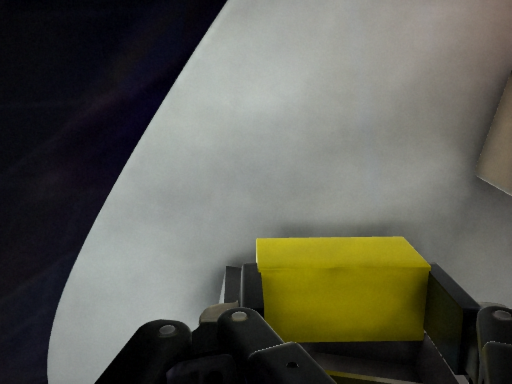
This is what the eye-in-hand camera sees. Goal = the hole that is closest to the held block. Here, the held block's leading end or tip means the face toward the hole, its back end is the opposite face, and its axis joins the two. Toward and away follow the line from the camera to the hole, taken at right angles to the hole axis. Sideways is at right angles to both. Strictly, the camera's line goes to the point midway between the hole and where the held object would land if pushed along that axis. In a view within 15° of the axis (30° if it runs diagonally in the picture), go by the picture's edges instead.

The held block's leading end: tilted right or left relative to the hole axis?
right
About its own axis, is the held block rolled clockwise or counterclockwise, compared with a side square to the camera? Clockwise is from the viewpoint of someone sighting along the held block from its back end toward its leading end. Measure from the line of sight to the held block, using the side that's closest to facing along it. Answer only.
counterclockwise
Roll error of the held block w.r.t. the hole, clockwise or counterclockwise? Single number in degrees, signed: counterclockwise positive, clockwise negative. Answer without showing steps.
-1
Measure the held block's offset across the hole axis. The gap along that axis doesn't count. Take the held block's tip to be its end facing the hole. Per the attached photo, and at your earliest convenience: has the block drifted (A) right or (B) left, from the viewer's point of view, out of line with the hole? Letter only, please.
B
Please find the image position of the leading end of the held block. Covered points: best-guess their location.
[333, 320]
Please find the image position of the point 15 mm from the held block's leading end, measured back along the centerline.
[335, 285]
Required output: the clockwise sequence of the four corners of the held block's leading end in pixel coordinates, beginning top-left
[256, 303], [397, 301], [423, 341], [258, 343]
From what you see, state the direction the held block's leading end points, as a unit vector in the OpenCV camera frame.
[0.00, 0.97, 0.26]
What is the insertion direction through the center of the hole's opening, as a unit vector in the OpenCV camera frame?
[-0.19, 0.94, 0.30]
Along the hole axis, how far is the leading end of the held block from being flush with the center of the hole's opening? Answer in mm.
7 mm
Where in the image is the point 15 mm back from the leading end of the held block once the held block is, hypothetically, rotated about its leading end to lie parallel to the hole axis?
[343, 287]
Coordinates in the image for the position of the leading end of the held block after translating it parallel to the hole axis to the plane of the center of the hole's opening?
[329, 336]
